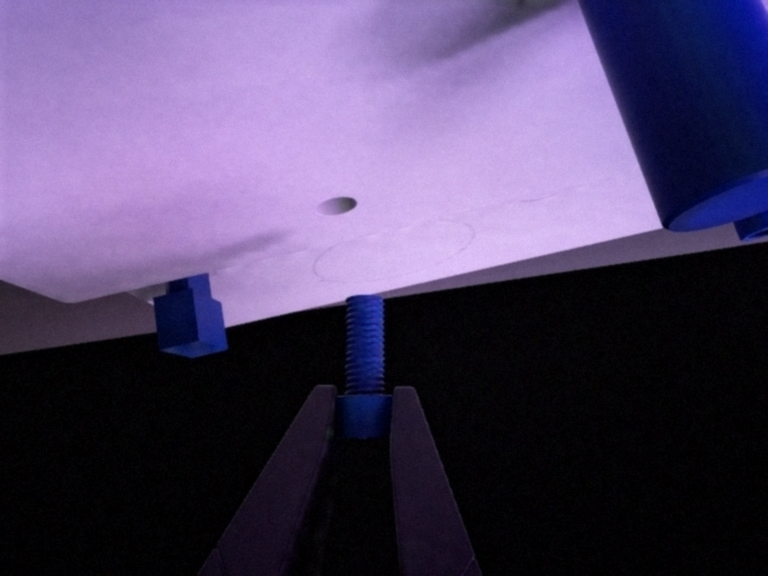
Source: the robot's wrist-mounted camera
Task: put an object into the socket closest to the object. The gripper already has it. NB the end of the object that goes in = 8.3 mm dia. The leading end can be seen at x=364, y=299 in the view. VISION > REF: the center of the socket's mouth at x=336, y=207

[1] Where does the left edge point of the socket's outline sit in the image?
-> x=316, y=211

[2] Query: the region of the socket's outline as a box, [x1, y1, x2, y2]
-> [316, 197, 356, 216]

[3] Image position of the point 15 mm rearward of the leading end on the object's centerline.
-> x=365, y=370

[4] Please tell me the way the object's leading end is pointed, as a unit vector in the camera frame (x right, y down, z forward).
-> [-0.02, -0.97, 0.26]

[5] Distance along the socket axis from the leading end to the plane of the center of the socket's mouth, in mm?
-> 21.7 mm

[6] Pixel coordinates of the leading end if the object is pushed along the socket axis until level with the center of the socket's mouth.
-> x=344, y=206

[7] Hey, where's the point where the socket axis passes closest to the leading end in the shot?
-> x=356, y=300

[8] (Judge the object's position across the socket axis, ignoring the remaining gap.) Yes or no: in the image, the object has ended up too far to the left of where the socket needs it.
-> No

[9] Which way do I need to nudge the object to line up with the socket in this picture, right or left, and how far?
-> Left, 1.8 mm
